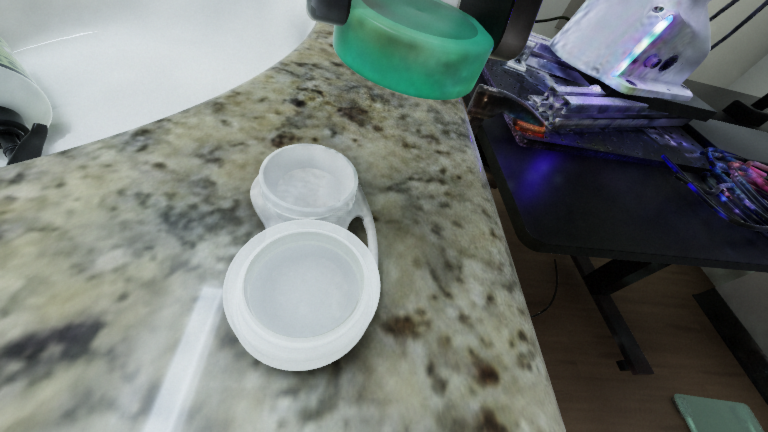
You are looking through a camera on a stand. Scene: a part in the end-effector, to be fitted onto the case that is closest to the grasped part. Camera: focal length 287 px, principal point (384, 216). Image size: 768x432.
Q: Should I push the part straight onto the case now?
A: No. Move the part 0.018 m left and 0.005 m to the near side. Then guide it straight on.
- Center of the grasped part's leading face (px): (405, 60)
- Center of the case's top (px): (310, 173)
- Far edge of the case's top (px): (318, 143)
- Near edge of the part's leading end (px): (408, 96)
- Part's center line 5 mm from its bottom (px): (413, 34)
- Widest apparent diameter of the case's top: 100 px
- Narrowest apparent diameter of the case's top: 68 px
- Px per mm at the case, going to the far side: 2.5
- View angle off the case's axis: 46 deg
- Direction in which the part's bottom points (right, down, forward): [-0.24, 0.62, 0.75]
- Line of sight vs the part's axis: 70 deg
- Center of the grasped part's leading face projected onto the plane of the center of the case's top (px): (375, 173)
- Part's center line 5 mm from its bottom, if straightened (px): (412, 34)
